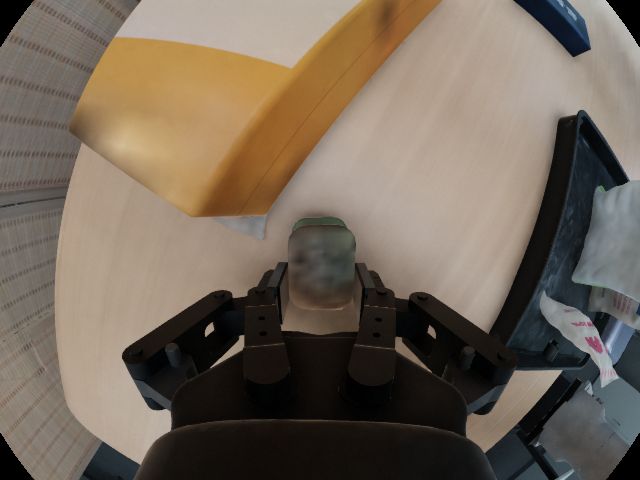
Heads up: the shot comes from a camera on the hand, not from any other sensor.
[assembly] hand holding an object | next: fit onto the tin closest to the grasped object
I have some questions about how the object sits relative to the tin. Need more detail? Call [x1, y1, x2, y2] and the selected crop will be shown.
[250, 180, 380, 310]
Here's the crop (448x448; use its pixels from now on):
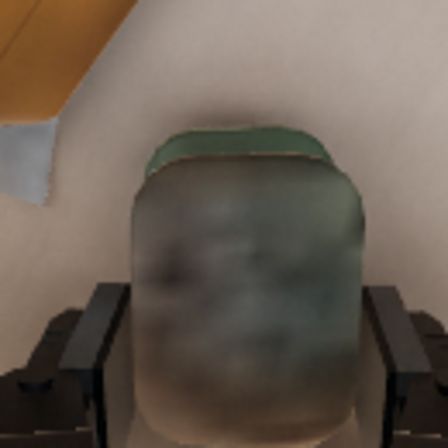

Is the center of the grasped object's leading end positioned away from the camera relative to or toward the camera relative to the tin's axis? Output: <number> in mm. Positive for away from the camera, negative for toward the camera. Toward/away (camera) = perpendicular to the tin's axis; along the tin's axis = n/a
0.1

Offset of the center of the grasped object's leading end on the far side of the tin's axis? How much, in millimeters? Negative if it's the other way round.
0.1

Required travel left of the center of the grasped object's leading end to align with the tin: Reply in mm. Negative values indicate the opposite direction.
-0.3

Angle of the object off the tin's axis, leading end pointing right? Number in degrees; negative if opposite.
4
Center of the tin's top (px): [239, 259]
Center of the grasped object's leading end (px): [245, 304]
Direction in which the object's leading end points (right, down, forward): [0.02, -0.23, 0.97]
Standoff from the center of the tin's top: 27.6 mm
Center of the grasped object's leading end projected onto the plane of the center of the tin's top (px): [238, 260]
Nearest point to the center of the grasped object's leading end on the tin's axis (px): [247, 303]
